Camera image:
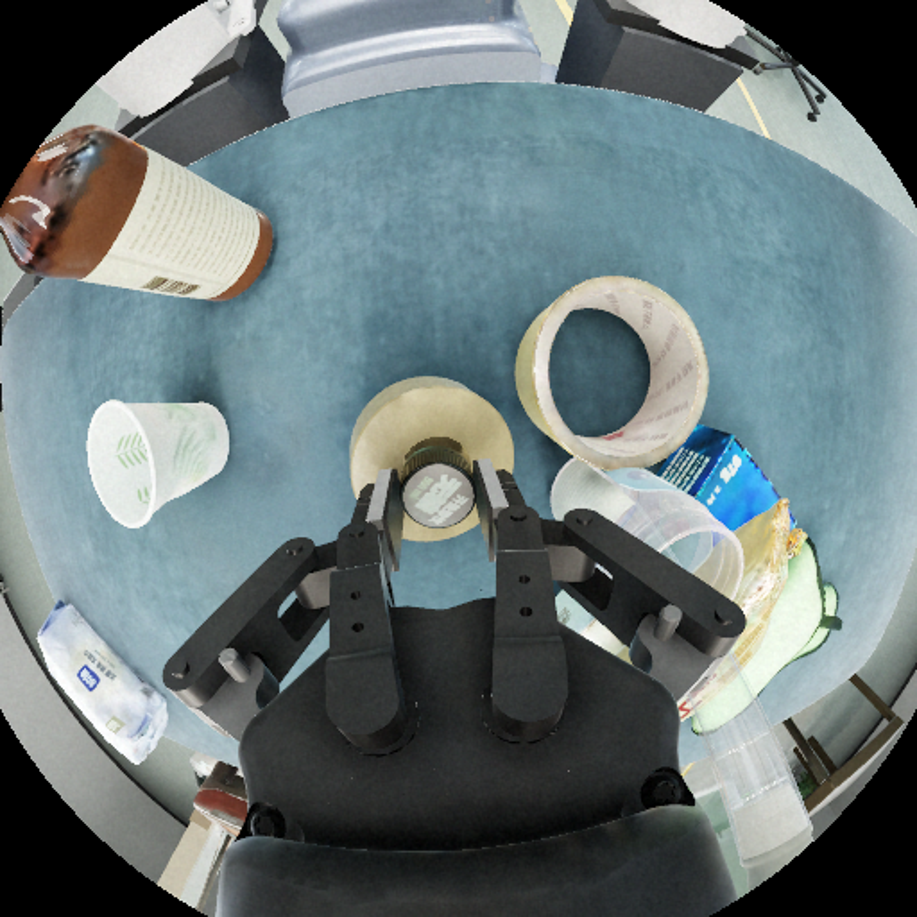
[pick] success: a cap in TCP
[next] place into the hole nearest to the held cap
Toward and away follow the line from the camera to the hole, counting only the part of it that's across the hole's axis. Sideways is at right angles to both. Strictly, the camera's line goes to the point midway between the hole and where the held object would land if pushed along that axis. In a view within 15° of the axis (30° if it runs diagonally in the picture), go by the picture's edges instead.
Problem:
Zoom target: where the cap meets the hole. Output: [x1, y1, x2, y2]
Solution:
[340, 370, 520, 550]
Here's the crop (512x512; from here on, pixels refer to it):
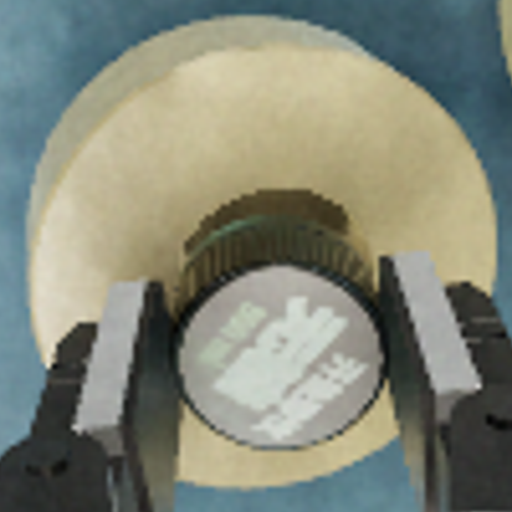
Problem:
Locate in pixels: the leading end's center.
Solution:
(275, 309)
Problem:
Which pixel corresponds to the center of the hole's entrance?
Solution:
(275, 286)
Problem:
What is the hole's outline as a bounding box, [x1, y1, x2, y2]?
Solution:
[173, 188, 372, 377]
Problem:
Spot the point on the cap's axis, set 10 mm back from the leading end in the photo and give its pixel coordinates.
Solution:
(277, 341)
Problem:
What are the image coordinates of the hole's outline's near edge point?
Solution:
(227, 202)
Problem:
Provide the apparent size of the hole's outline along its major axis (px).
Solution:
205 px
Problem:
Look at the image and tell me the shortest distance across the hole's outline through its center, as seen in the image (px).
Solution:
183 px
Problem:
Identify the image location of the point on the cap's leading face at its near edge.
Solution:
(227, 224)
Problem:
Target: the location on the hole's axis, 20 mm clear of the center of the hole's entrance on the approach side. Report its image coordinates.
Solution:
(308, 341)
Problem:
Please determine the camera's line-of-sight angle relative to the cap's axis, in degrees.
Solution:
27 degrees
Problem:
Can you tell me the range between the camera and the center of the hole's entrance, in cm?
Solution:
16.2 cm
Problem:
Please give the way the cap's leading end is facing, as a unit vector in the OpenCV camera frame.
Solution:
[-0.08, -0.41, 0.91]
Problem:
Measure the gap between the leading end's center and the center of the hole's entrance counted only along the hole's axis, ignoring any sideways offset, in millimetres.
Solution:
8.8 mm
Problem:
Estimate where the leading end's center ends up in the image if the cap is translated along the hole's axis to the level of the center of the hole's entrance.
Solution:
(262, 286)
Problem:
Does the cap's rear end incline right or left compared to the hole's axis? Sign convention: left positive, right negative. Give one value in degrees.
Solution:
12
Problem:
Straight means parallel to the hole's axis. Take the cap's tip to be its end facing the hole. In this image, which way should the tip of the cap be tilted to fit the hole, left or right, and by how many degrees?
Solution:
Left, 12 degrees
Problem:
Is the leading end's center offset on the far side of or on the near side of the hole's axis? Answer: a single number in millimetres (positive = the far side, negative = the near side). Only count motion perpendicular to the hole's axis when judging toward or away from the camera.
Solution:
-1.1
